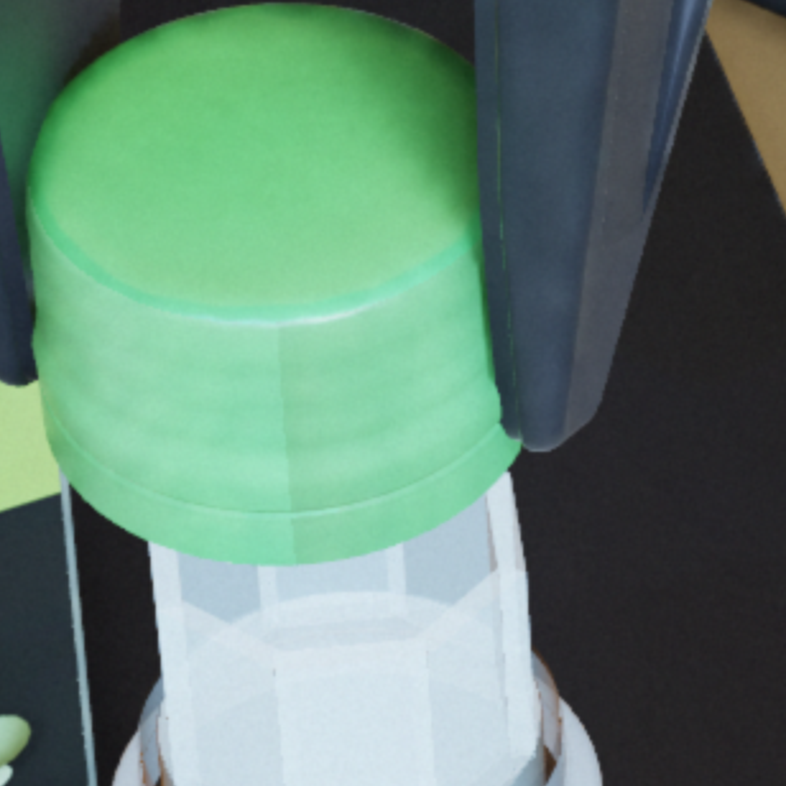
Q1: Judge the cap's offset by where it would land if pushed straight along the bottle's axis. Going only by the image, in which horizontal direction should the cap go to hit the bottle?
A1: Rightward

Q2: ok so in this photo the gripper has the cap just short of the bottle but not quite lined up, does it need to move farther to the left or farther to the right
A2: farther to the right

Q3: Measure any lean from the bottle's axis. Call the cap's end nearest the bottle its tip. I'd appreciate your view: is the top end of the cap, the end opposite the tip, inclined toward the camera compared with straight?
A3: Yes

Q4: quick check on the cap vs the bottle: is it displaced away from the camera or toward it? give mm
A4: away from the camera, 3.6 mm
